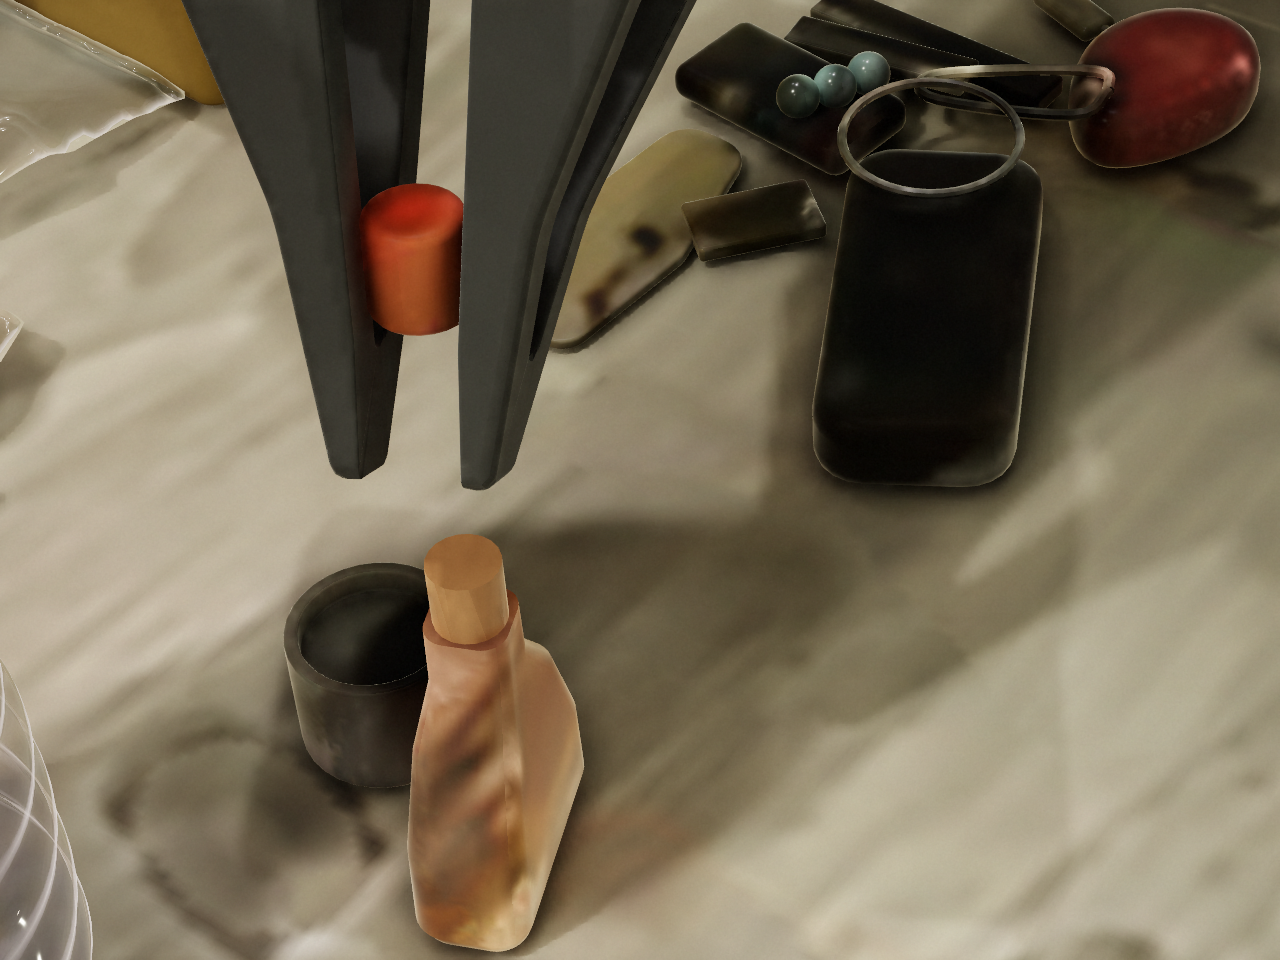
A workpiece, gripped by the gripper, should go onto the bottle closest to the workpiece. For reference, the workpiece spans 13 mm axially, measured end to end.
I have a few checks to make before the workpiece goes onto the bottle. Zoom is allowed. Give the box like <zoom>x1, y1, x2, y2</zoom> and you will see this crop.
<zoom>90, 70, 680, 660</zoom>
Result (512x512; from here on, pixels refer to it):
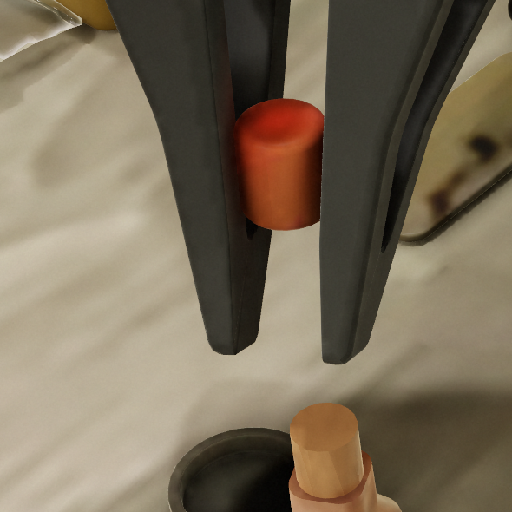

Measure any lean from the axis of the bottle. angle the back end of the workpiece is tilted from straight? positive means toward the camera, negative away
-4°

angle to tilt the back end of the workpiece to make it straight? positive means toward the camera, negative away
+4°

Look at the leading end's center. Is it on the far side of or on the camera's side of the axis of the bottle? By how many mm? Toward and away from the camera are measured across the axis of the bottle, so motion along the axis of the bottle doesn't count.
Far side, 9.5 mm

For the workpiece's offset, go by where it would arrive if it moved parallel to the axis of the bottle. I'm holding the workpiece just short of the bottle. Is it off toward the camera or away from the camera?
It's off away from the camera.

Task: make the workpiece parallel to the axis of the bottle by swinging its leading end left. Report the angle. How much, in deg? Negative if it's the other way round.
-1

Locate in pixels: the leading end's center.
x=289, y=205

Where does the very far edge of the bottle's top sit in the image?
x=320, y=402

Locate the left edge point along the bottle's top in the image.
x=289, y=431

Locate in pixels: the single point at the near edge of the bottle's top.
x=327, y=451

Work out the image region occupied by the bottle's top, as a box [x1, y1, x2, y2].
[289, 402, 357, 451]

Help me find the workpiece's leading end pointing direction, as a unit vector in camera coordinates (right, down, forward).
[0.04, 0.76, 0.65]

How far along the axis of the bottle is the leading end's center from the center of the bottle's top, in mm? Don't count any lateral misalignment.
32.0 mm

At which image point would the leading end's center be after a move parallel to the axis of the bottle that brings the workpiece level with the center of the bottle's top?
x=313, y=379

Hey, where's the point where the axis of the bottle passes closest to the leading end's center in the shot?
x=299, y=253
